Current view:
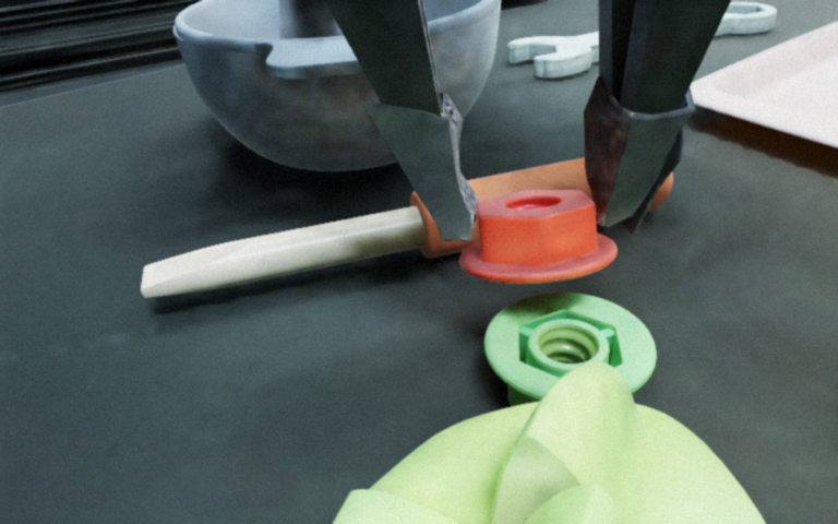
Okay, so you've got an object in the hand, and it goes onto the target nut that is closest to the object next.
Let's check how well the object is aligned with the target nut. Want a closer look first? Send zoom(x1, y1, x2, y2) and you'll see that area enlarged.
zoom(320, 40, 730, 450)
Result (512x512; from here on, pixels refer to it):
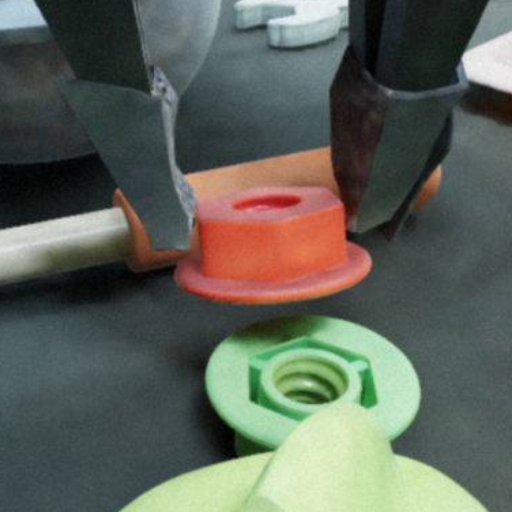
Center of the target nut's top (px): [310, 373]
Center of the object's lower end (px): [270, 273]
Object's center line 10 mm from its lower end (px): [267, 219]
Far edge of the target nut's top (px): [311, 312]
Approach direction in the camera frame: [0.07, 0.84, 0.54]
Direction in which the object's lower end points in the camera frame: [0.12, 0.95, 0.29]
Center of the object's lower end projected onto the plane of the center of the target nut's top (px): [269, 309]
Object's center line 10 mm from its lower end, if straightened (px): [272, 224]
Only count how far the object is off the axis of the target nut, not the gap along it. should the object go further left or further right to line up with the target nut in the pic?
further right
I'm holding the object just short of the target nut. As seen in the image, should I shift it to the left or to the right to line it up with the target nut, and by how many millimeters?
To the right, 7.5 mm
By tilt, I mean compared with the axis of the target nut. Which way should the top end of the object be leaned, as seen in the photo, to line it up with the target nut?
Right
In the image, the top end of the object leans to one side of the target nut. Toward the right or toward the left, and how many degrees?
Toward the left, 6°
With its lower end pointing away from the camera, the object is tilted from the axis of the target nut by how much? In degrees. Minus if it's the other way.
-15
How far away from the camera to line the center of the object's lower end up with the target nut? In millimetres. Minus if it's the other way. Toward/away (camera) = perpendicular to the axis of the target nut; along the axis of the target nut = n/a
-17.6
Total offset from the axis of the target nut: 19.2 mm
